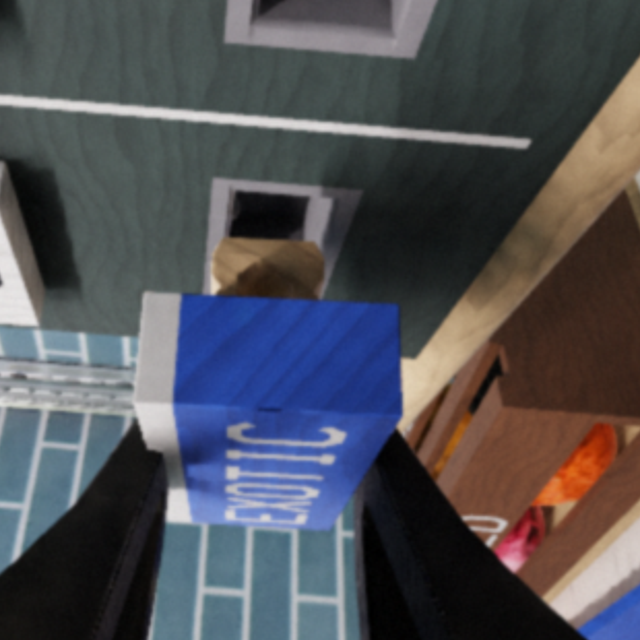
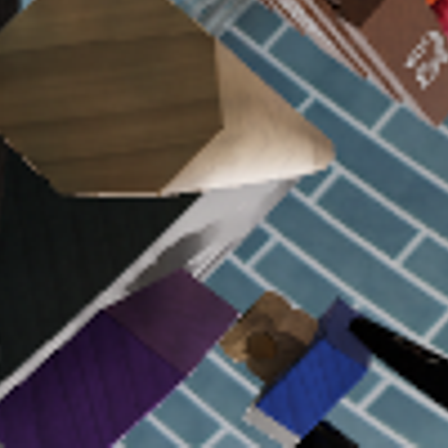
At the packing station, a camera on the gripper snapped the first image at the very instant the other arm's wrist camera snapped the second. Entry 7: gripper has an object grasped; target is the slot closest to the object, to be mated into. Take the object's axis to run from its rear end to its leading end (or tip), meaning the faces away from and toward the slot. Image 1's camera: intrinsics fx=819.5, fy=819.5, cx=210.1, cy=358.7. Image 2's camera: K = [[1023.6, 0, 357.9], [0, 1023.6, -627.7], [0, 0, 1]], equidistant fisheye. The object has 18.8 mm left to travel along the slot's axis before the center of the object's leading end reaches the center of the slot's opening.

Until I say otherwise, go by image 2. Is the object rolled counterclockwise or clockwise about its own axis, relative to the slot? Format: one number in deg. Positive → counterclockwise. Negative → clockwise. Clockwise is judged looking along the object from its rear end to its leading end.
+3
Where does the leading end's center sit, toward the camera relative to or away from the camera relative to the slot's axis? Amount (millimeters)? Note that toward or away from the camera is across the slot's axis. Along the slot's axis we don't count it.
toward, 17.0 mm
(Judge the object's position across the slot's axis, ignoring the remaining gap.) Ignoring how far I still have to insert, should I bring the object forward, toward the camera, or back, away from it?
I should bring it back.
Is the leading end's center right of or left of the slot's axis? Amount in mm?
left, 6.1 mm
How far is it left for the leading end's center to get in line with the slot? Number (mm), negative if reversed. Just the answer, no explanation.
-6.1
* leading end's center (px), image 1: (263, 291)
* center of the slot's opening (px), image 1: (272, 251)
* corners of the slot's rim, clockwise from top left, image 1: (231, 191), (338, 199), (304, 298), (219, 292)
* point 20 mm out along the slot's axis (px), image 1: (269, 336)
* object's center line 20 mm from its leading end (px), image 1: (259, 393)
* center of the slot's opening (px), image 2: (209, 266)
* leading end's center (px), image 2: (243, 315)
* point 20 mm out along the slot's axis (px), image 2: (258, 303)
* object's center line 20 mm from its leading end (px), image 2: (295, 352)
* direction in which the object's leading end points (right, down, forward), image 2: [-0.79, -0.44, 0.43]
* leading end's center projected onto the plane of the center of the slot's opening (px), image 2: (195, 278)
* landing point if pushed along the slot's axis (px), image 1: (267, 203)
